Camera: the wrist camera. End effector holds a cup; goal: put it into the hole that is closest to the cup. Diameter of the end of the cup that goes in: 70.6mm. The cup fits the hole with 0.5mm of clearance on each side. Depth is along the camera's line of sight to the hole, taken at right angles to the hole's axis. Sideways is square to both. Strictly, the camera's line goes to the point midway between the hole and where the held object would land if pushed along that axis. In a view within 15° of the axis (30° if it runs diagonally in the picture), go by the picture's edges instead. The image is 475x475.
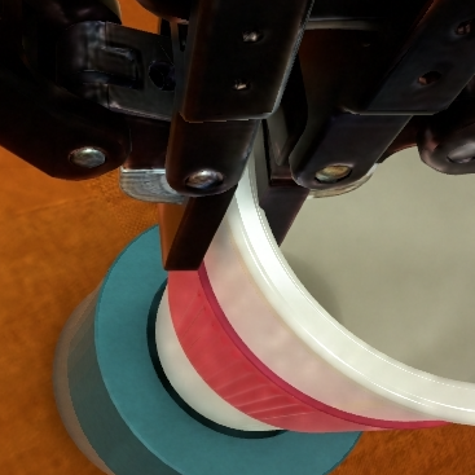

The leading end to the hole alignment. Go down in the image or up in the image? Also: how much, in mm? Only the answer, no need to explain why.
Up, 0.2 mm

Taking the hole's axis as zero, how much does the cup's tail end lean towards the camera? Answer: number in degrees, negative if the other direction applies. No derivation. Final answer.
14

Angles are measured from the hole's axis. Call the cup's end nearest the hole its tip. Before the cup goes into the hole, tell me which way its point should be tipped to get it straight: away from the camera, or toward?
Toward

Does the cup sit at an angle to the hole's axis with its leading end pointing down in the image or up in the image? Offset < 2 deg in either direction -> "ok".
ok

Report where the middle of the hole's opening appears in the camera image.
(239, 342)

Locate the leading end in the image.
(249, 335)

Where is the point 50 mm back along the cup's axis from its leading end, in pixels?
(289, 303)

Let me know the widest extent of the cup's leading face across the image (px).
193 px

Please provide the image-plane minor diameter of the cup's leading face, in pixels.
180 px

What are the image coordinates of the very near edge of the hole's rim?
(171, 397)

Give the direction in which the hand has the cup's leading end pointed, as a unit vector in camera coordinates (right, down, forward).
[-0.03, 0.27, 0.96]

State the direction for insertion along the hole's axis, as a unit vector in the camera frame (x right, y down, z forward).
[-0.22, 0.41, 0.89]

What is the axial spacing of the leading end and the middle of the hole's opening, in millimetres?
8.2 mm

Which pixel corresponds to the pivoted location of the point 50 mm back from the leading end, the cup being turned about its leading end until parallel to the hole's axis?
(317, 280)

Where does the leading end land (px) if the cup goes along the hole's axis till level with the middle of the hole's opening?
(239, 343)

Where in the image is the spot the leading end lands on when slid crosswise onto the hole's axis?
(248, 335)
